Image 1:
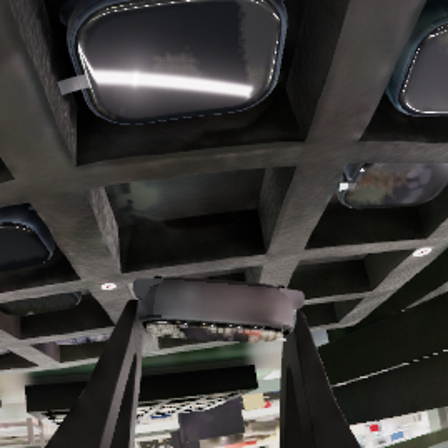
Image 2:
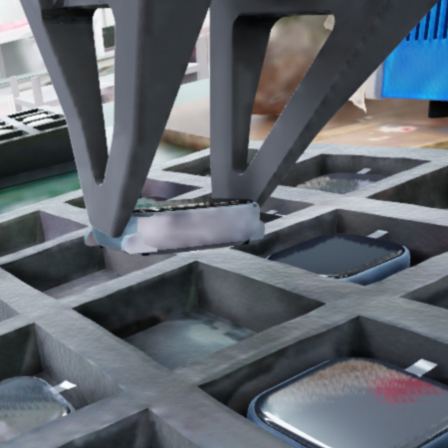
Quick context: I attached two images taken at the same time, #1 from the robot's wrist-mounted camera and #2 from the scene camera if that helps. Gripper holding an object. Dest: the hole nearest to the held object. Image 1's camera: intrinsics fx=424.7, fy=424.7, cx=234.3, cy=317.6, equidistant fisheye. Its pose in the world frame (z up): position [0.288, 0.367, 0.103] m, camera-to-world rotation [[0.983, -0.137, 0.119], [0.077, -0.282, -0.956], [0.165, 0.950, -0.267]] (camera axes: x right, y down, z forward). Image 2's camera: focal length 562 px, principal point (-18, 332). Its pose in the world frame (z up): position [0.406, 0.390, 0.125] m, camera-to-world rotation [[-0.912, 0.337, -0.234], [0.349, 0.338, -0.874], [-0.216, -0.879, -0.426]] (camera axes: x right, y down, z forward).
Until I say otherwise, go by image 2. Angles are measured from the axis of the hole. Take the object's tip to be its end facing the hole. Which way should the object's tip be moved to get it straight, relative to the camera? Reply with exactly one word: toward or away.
away

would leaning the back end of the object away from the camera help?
no

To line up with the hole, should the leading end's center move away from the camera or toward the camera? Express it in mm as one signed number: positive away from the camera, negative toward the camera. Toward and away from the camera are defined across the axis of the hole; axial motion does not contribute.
3

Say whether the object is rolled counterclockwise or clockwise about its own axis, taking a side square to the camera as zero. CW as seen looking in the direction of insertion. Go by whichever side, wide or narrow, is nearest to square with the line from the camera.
counterclockwise

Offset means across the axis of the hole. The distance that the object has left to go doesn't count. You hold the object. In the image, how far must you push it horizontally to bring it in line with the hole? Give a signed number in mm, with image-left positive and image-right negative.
-3 mm

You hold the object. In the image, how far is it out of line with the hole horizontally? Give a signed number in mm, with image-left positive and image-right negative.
+3 mm
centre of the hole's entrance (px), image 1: (192, 226)
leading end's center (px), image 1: (216, 288)
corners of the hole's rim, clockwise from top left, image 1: (82, 188), (297, 164), (266, 254), (119, 273)
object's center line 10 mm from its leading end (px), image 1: (214, 320)
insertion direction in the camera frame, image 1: [-0.16, -0.95, 0.27]
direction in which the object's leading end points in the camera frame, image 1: [0.05, -0.99, 0.16]
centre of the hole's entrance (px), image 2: (186, 306)
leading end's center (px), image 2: (171, 248)
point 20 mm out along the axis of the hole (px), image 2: (182, 251)
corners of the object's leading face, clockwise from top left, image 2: (93, 249), (192, 239), (257, 246), (144, 260)
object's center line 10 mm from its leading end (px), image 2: (171, 216)
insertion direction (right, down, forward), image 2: [0.22, 0.88, 0.43]
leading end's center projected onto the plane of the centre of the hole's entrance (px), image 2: (175, 311)
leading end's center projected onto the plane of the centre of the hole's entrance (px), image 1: (206, 225)

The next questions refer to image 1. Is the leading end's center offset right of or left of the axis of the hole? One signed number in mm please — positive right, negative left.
4

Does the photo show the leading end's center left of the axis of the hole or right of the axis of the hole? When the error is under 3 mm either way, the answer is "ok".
right
